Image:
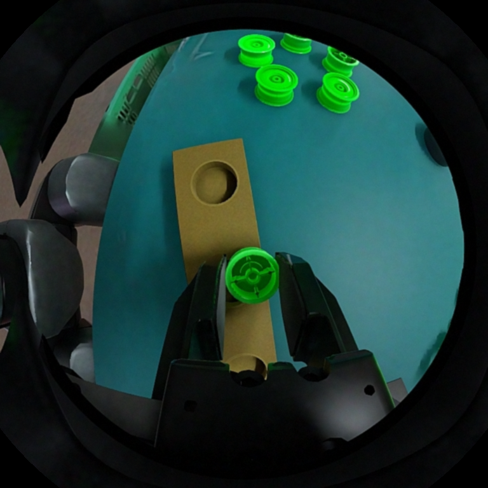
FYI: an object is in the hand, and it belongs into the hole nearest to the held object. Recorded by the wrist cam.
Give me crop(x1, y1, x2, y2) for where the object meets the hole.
crop(190, 210, 330, 350)
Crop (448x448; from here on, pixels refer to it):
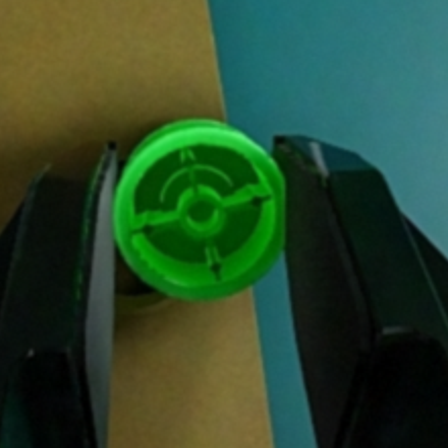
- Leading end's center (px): (197, 196)
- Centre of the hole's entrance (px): (127, 236)
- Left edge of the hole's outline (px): (52, 235)
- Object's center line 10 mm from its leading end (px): (200, 208)
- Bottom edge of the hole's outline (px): (127, 308)
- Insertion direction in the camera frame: [0.00, 0.02, 1.00]
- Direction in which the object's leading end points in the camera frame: [-0.02, -0.06, 1.00]
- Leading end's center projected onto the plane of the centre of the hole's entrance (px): (196, 193)

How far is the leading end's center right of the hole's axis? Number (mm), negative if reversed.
12

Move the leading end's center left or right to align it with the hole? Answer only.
Left

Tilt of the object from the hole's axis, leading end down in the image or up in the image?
Up

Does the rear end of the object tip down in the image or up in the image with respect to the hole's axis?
Down

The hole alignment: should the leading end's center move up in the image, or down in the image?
Down

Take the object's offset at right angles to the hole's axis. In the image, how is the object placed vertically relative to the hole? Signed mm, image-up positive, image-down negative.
+8 mm

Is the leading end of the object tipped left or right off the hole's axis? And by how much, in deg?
1° left
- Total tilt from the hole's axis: 5°
